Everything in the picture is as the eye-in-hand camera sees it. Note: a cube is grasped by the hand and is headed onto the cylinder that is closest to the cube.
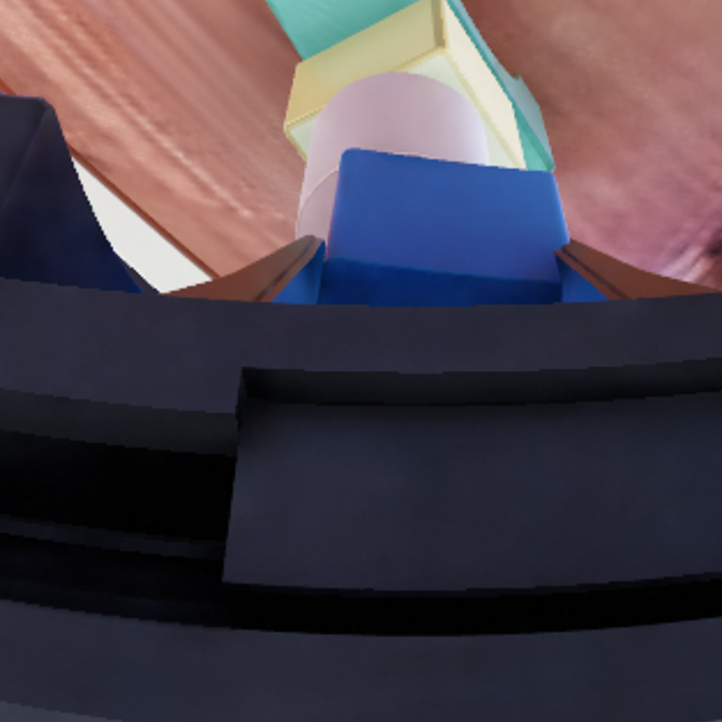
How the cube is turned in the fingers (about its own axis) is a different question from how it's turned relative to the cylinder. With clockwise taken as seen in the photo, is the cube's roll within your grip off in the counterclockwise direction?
No
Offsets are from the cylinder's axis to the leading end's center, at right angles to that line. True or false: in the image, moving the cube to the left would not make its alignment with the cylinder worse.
True
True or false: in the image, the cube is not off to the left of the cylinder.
True
